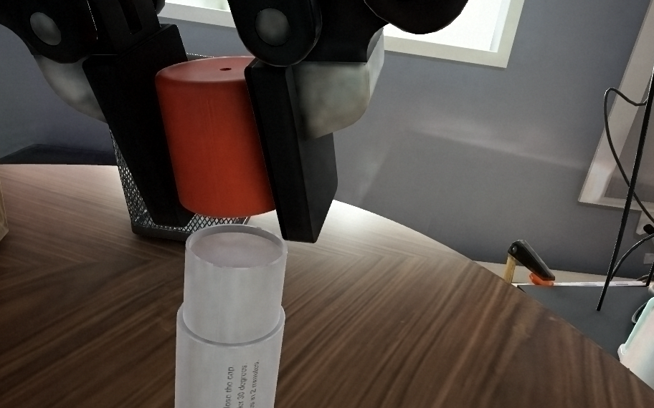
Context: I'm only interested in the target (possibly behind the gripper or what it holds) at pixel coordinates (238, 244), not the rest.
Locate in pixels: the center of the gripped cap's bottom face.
(242,189)
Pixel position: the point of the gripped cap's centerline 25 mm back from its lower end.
(226,73)
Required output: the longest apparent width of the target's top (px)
102 px
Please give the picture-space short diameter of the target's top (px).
45 px
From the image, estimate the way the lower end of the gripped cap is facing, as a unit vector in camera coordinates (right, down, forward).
[0.02, 0.87, 0.49]
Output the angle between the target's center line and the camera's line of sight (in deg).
63°
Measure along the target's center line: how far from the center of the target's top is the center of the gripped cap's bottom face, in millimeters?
13.9 mm
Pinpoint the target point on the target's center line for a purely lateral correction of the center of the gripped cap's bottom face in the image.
(242,188)
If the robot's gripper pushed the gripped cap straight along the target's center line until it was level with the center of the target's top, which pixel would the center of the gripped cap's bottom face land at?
(238,245)
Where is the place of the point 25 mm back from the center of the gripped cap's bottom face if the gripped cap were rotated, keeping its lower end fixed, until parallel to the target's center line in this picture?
(251,72)
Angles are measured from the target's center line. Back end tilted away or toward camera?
toward
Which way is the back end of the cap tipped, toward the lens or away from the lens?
Toward the lens
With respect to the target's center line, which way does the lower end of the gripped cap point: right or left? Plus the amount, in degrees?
right, 11°
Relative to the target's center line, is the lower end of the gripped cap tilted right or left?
right
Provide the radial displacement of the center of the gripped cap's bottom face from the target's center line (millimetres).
0.4 mm
